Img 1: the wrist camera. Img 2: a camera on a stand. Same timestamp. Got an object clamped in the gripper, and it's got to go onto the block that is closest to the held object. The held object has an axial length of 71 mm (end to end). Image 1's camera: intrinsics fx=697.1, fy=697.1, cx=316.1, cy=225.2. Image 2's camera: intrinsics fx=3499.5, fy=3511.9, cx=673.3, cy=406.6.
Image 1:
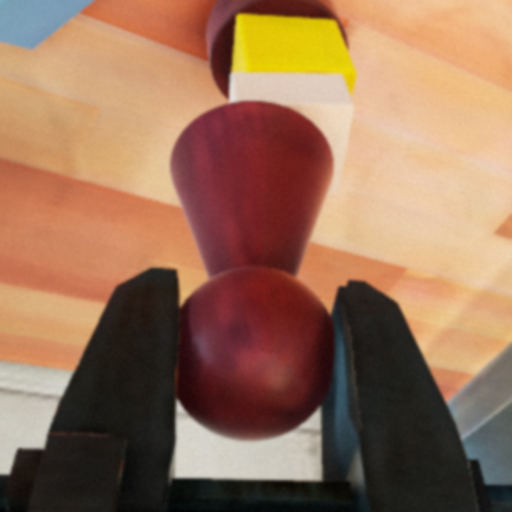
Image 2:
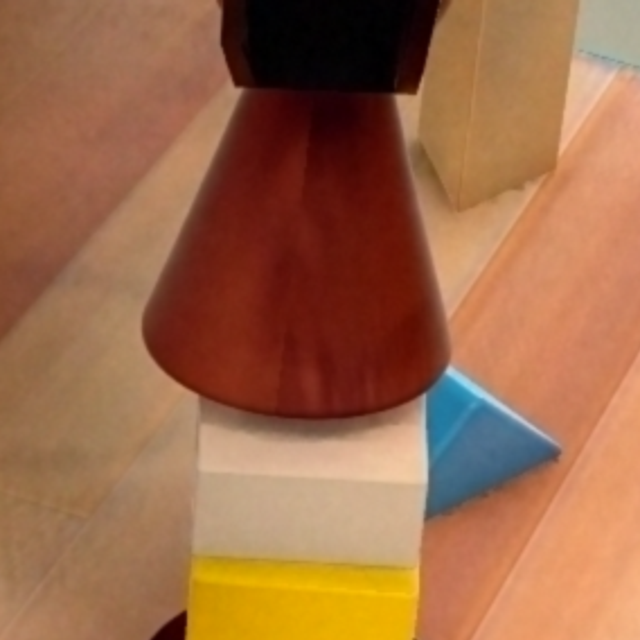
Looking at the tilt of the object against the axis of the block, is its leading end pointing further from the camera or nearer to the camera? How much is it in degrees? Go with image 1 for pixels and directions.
2° further

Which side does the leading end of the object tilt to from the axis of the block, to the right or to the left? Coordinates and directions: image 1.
right
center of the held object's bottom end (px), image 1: x=252, y=167
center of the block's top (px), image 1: x=290, y=153
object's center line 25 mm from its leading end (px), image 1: x=253, y=239
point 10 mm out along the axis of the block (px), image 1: x=296, y=179
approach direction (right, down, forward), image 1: [-0.17, -0.69, 0.70]
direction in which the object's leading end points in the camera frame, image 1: [-0.07, -0.69, 0.72]
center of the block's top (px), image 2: x=313, y=405
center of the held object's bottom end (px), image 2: x=296, y=344
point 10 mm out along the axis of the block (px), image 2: x=319, y=340
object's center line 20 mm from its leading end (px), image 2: x=309, y=204
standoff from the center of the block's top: 2.4 mm
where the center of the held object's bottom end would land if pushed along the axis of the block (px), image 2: x=295, y=359
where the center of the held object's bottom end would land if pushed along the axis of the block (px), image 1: x=251, y=160
